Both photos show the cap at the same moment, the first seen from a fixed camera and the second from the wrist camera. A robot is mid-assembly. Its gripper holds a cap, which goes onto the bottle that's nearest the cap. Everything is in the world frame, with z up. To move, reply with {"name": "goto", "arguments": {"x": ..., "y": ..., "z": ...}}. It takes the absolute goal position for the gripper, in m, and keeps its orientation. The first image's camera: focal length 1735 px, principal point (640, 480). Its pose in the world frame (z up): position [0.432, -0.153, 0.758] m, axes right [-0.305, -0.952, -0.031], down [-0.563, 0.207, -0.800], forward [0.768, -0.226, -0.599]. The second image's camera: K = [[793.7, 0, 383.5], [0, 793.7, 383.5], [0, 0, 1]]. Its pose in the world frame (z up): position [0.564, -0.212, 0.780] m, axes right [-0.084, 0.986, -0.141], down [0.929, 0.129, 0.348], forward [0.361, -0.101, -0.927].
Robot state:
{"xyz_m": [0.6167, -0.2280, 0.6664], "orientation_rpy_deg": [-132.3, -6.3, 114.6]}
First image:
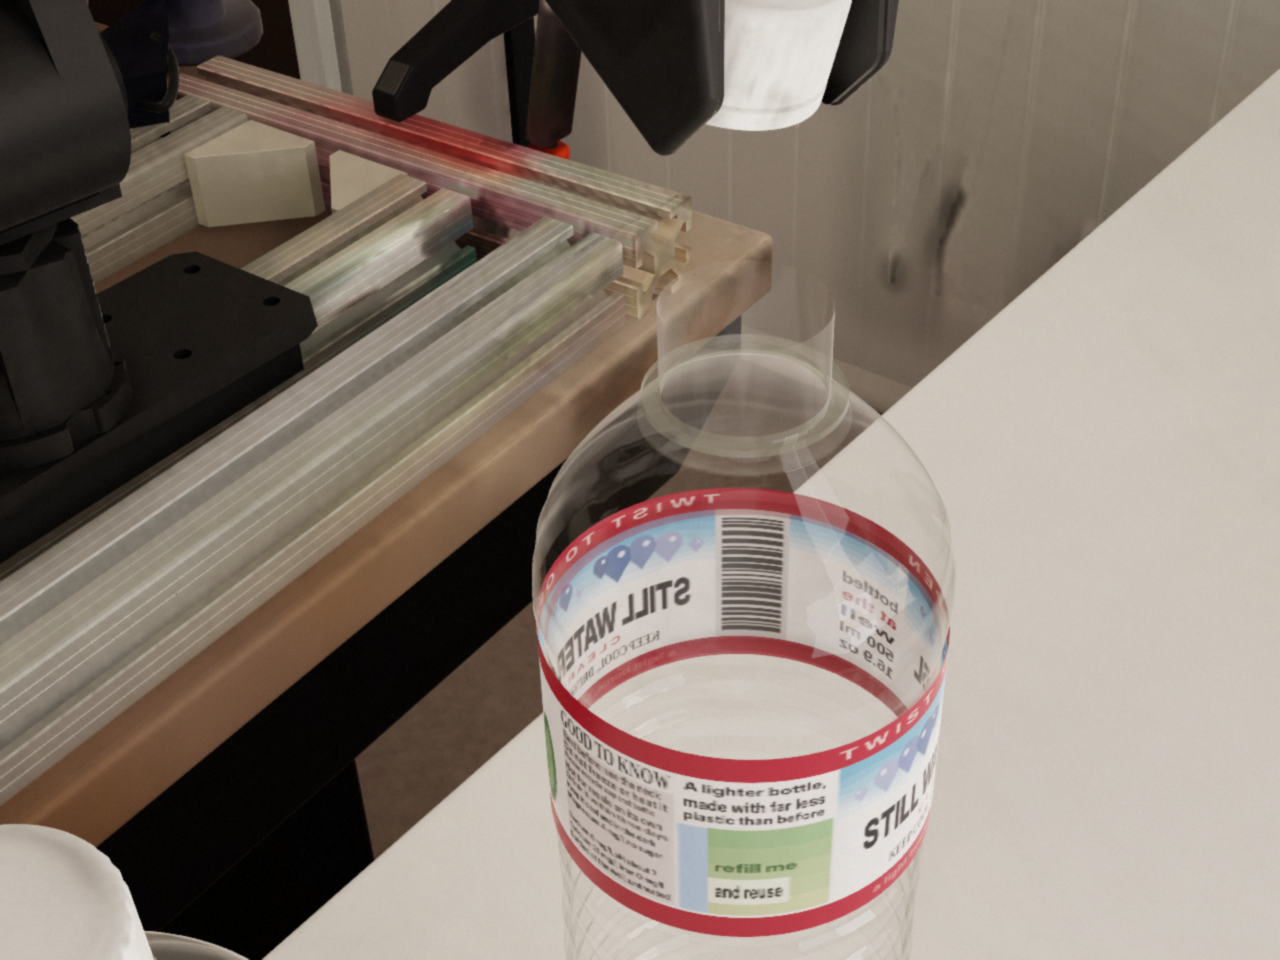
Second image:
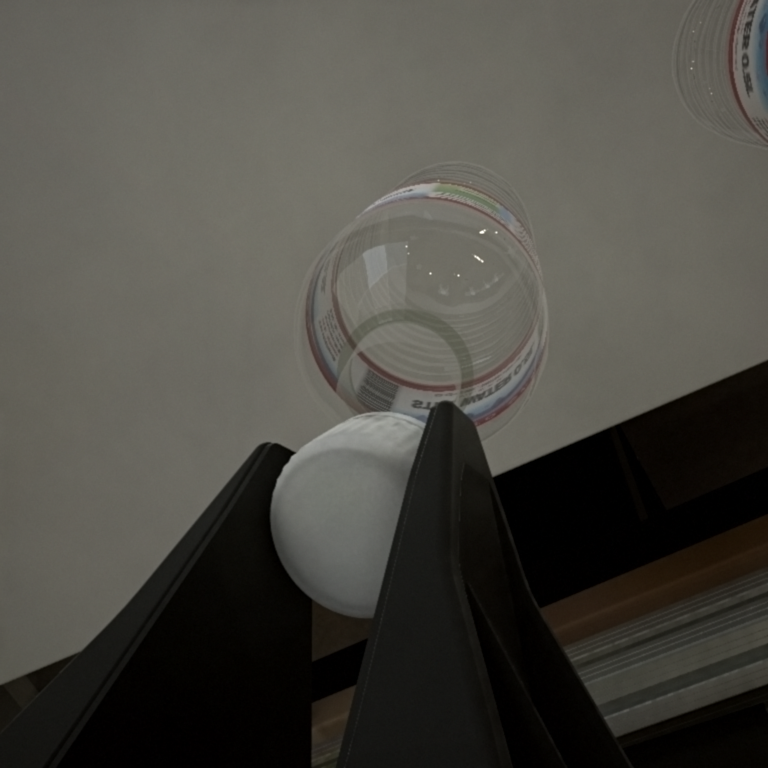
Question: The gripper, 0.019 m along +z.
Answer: {"name": "goto", "arguments": {"x": 0.6167, "y": -0.2280, "z": 0.6854}}
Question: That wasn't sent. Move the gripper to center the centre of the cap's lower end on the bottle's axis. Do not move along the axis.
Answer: {"name": "goto", "arguments": {"x": 0.6134, "y": -0.2311, "z": 0.6664}}
